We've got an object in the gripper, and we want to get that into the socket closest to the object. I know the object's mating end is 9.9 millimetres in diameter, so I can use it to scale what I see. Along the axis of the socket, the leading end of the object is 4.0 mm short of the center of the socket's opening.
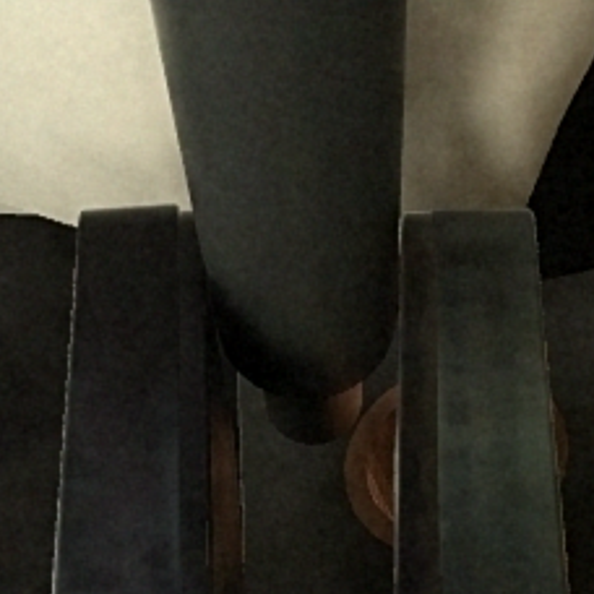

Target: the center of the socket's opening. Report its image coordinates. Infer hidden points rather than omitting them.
(454, 456)
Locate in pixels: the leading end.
(313, 399)
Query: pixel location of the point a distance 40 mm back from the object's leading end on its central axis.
(283, 49)
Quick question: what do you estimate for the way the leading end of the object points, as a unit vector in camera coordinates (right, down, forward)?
[0.08, 0.42, 0.90]
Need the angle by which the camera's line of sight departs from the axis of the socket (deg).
33.9 deg
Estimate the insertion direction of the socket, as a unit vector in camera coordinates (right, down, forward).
[0.32, 0.59, 0.74]
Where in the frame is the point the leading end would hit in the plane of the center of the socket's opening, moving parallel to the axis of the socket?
(330, 433)
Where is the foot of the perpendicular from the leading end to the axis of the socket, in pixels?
(439, 422)
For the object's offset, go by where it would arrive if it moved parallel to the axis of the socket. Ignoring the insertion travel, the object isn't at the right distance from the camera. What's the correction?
Bring it closer to the camera.
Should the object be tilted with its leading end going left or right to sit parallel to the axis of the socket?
right
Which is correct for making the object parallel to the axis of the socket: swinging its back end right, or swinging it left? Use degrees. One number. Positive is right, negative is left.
-9.0
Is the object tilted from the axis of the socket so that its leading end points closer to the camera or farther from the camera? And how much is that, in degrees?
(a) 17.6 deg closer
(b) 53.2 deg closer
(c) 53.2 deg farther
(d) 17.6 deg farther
d
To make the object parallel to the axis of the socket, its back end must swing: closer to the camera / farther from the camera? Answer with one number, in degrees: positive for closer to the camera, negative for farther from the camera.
-17.6
